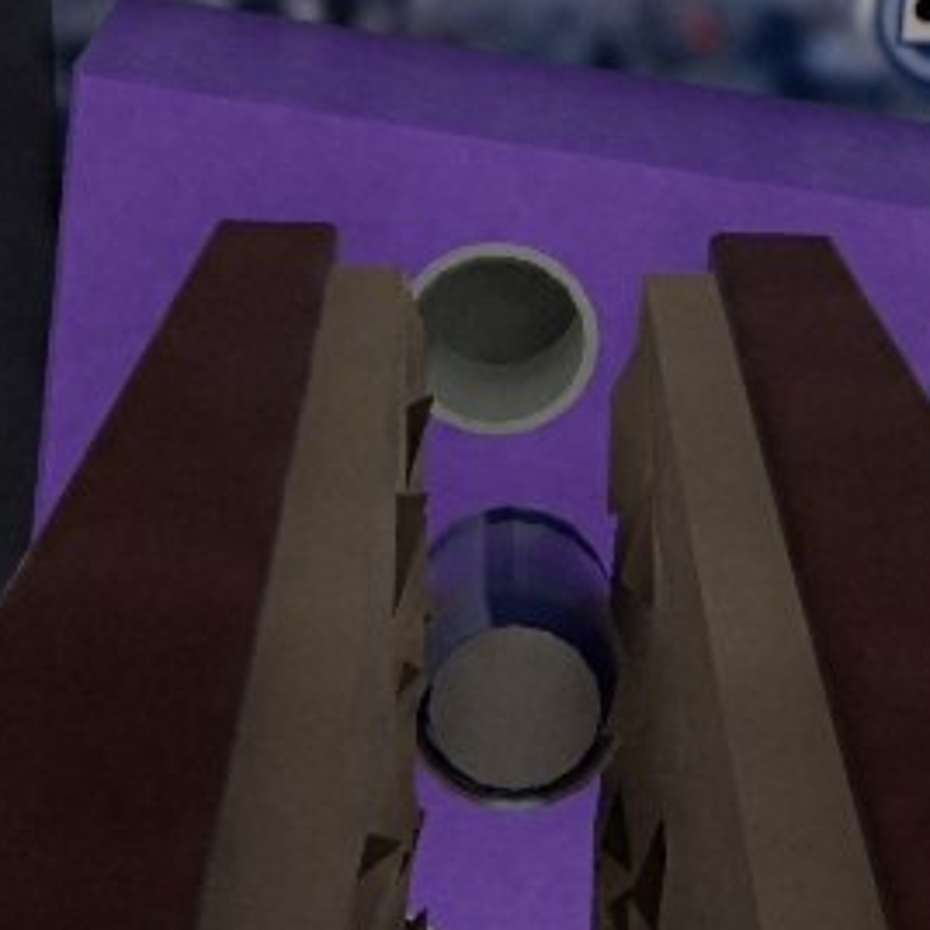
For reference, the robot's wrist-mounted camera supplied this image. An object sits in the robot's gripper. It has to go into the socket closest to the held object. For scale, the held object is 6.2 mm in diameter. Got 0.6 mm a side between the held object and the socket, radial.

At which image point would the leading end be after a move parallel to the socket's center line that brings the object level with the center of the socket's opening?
[516, 302]

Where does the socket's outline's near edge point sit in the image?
[497, 255]

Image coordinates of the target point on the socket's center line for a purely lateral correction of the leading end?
[483, 642]

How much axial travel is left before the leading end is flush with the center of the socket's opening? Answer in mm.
26.4 mm

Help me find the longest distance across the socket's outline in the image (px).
179

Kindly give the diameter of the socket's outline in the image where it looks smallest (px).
166

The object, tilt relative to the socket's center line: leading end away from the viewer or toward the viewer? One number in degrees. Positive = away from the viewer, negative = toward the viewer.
11.3

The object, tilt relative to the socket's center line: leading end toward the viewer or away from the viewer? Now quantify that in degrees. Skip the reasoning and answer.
11.3° away

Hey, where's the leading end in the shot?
[510, 596]

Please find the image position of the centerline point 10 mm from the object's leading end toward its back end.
[514, 697]

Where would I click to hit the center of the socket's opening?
[495, 340]

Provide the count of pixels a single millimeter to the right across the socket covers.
24.0

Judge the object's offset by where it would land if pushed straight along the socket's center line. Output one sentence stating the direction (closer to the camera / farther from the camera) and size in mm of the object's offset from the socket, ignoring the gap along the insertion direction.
The object is 1.7 mm closer to the camera.

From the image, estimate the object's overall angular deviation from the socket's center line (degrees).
11.3
